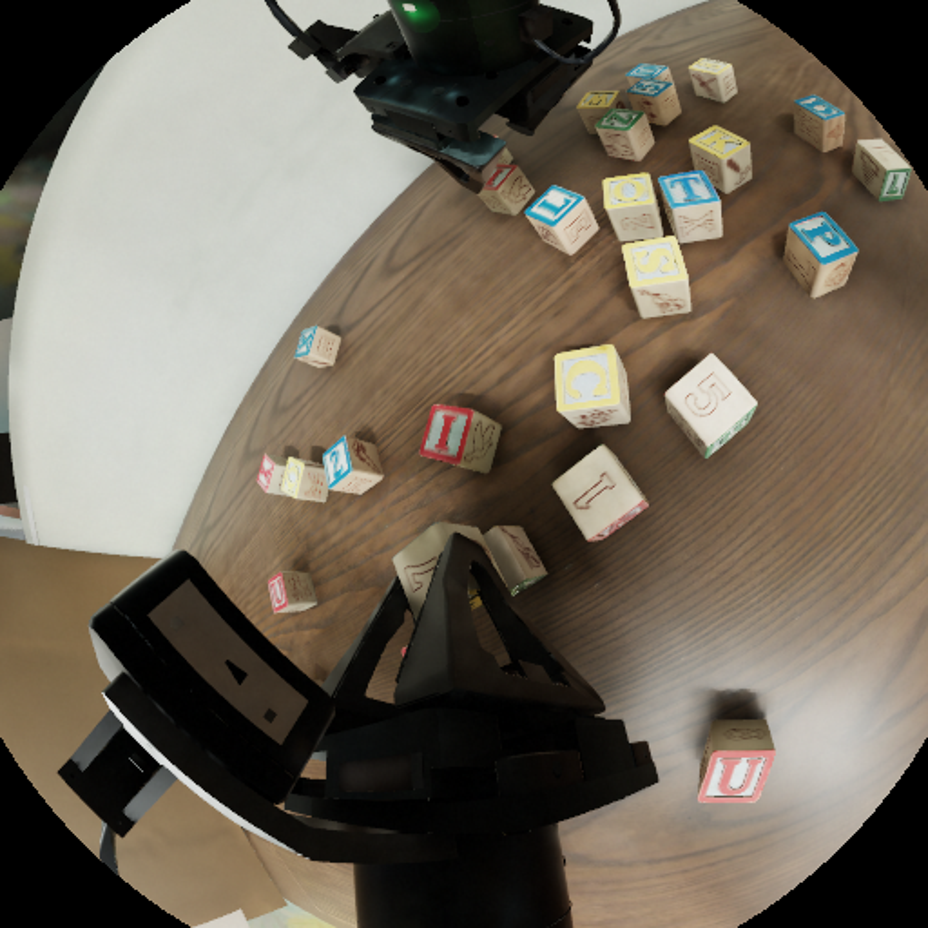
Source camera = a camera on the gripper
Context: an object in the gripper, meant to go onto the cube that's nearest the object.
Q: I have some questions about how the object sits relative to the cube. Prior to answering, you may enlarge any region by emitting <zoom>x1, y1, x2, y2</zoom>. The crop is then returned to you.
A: <zoom>410, 480, 600, 670</zoom>
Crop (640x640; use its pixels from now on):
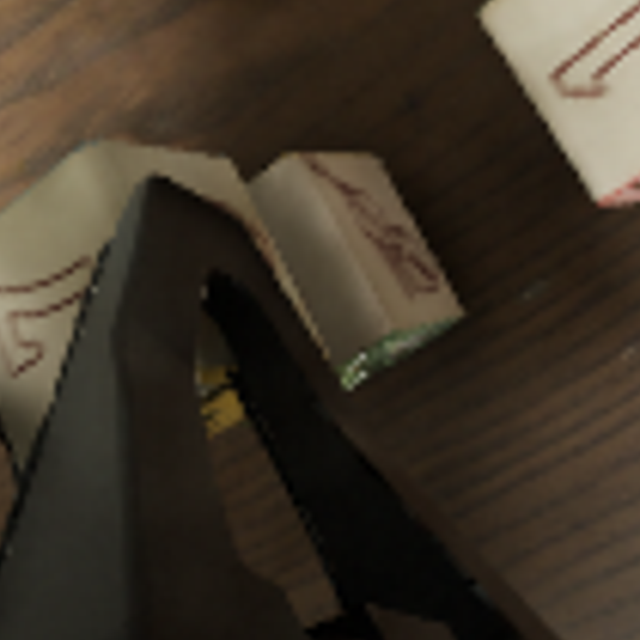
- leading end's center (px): [204, 313]
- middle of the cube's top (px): [259, 294]
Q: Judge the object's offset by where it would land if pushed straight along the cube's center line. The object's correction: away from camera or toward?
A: Toward the camera.
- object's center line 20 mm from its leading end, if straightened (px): [114, 325]
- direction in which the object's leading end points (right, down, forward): [0.60, 0.22, 0.77]
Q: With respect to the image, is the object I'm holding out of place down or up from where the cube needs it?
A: down
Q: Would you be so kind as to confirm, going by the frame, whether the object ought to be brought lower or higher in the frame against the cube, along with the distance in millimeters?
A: Higher, 1.6 mm
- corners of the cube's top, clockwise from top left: [143, 251], [287, 150], [389, 338], [231, 431]
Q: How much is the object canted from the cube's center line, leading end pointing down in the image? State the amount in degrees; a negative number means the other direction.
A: +4
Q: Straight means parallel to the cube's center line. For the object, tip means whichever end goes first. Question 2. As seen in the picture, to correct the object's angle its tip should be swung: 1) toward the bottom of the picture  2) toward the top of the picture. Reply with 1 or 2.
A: 2
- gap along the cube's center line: 11.6 mm
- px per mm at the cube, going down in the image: 7.0
